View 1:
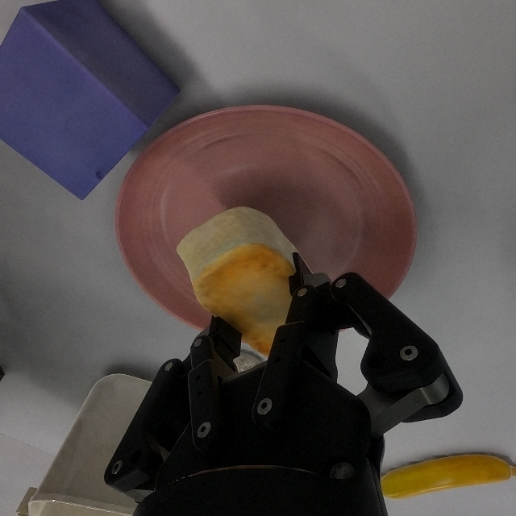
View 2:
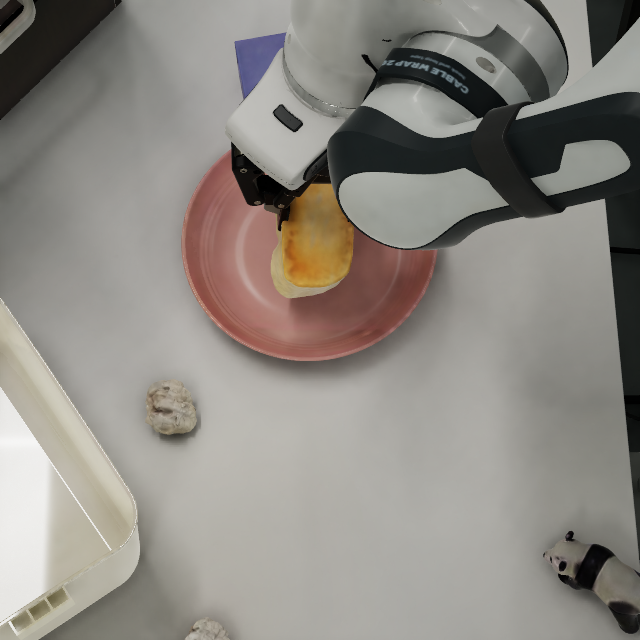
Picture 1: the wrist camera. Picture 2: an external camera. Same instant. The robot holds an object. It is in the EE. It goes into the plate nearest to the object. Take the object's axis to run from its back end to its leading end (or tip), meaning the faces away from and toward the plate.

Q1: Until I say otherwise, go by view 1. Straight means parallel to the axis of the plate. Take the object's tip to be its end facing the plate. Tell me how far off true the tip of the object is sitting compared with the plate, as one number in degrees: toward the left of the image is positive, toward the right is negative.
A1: 13°

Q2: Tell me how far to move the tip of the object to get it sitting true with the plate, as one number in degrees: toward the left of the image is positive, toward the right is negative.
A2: -13°
